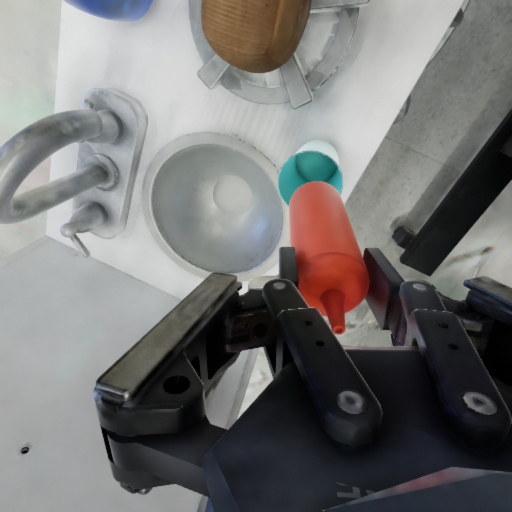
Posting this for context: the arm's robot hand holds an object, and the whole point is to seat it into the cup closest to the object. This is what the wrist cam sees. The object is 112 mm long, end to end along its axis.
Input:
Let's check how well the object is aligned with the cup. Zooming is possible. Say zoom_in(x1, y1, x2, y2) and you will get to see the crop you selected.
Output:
zoom_in(200, 80, 480, 360)
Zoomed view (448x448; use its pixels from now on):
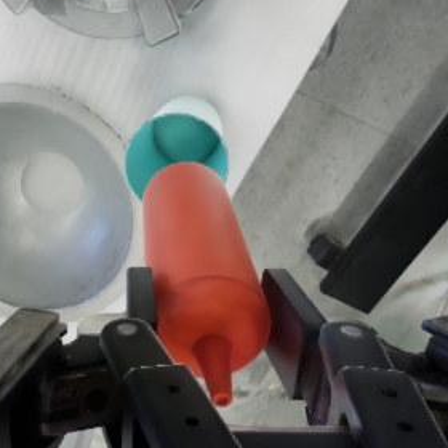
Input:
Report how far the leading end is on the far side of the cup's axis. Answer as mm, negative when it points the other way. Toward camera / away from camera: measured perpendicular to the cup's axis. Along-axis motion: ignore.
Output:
1.1
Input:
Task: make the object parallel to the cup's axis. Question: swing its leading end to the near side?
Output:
No
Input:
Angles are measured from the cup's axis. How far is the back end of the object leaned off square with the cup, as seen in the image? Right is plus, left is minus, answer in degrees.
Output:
10°
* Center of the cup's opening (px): (175, 166)
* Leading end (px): (184, 200)
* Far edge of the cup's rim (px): (162, 212)
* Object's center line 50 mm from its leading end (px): (196, 265)
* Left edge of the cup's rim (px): (126, 153)
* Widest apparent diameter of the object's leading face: 85 px
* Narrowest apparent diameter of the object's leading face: 75 px
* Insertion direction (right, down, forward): [0.23, -0.47, 0.85]
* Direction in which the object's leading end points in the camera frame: [0.06, -0.55, 0.83]
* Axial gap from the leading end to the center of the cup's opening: 37.1 mm
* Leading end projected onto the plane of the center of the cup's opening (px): (190, 172)
